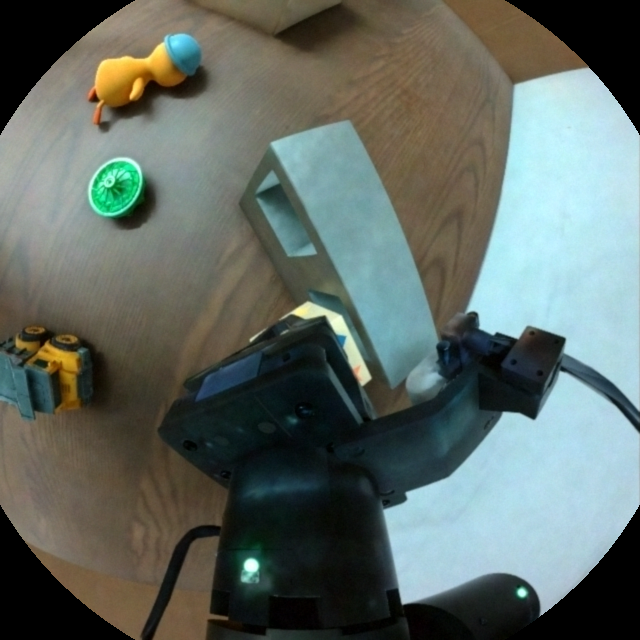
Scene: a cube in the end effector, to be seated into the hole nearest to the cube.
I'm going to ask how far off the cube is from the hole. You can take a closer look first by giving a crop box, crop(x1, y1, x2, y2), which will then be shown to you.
crop(240, 260, 420, 440)
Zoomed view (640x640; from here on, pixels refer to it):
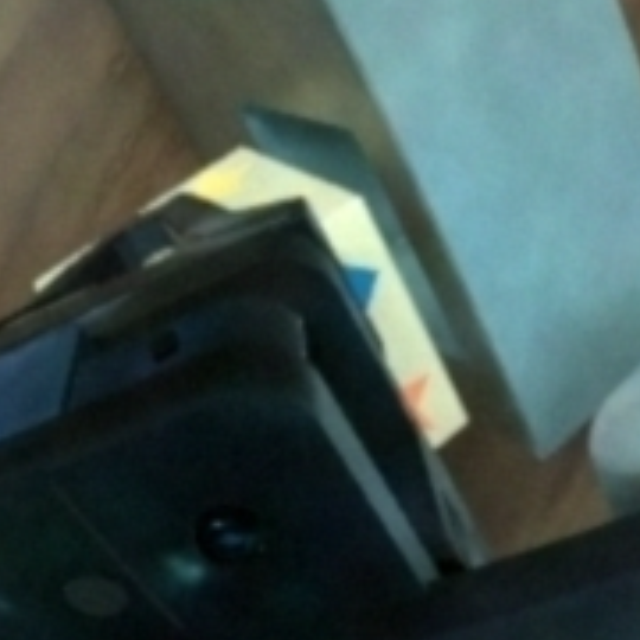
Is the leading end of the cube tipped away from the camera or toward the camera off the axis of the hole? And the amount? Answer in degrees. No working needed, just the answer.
Toward, 1°
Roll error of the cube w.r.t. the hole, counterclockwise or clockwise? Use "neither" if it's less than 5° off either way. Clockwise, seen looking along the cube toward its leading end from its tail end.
neither
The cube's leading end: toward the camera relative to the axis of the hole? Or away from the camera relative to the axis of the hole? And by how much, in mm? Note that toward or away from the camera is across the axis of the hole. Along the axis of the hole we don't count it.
Hard to tell from this view: probably between 8.0 mm toward and 2.0 mm away. A closer look or another angle would help.
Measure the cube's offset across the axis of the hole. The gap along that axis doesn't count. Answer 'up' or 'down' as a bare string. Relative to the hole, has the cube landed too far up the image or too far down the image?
down
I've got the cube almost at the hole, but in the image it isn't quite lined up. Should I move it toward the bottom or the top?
top
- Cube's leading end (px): (352, 276)
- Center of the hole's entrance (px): (344, 225)
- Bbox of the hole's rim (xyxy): [233, 100, 468, 367]
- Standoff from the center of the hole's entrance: 5.5 mm
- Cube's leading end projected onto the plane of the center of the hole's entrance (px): (375, 259)
